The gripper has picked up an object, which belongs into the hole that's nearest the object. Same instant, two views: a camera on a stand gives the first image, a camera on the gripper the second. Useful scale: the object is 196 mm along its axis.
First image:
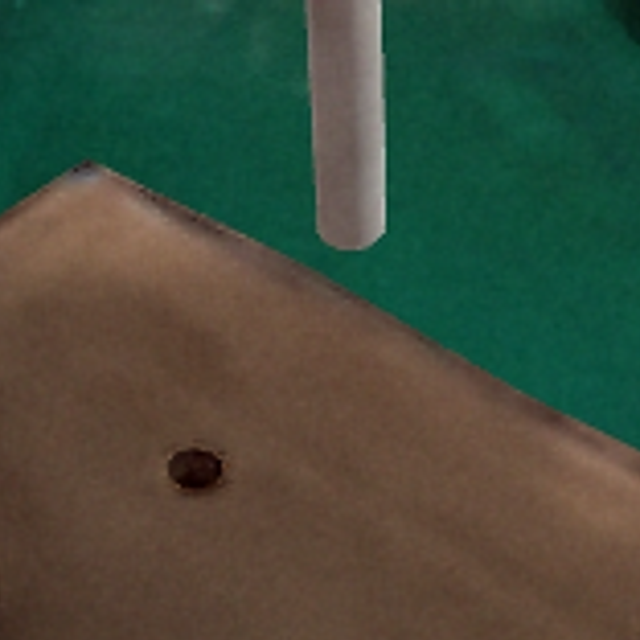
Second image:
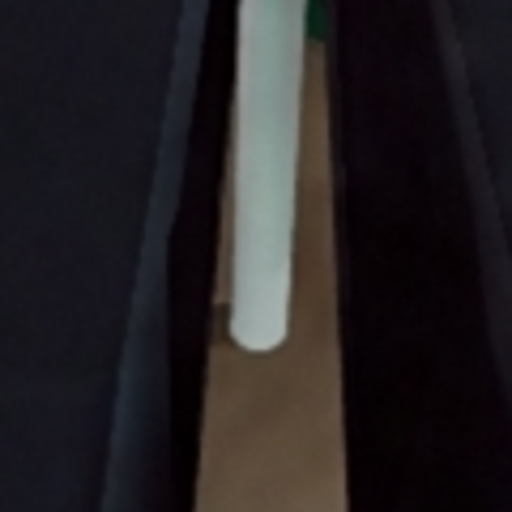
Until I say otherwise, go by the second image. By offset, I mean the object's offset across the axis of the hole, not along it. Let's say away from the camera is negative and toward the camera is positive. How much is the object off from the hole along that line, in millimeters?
+9.8 mm
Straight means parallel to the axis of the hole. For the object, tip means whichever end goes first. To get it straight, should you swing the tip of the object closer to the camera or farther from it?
farther
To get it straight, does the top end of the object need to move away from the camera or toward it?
Toward
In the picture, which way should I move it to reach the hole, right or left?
left
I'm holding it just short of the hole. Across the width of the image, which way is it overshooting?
To the right.
